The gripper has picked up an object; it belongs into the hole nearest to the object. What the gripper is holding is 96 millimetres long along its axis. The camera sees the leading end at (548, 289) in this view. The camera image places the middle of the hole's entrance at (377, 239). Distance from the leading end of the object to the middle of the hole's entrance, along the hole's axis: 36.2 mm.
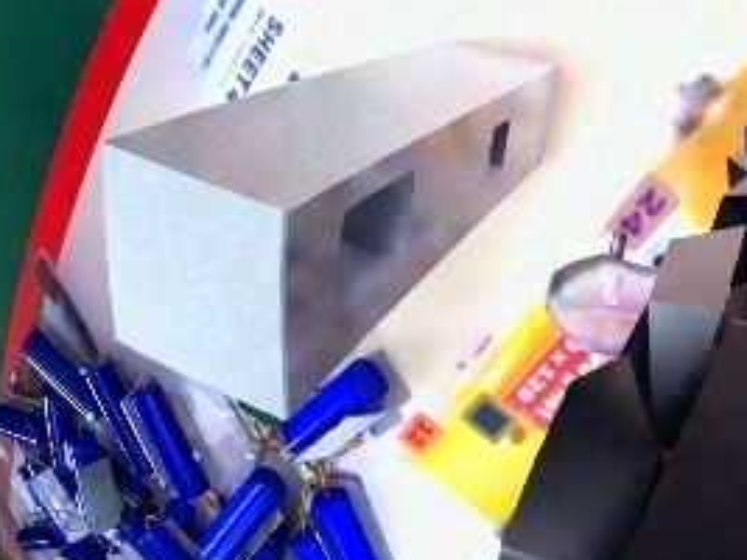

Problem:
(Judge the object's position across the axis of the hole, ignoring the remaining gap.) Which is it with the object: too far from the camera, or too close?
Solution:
Too close to the camera, 6 mm.
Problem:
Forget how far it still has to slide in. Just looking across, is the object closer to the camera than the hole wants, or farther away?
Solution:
closer
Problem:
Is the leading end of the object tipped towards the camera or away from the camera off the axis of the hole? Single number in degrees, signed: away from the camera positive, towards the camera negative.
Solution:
-7
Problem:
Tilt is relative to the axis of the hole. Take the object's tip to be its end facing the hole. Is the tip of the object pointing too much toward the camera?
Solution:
Yes
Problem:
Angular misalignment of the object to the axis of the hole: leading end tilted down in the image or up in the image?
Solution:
down
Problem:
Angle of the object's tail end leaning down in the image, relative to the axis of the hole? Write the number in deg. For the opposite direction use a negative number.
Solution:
-4
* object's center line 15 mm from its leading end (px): (632, 307)
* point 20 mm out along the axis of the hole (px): (471, 268)
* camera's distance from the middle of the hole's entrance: 14.7 cm
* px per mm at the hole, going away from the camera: 2.0
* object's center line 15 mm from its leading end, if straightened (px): (631, 312)
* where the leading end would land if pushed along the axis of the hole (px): (365, 234)
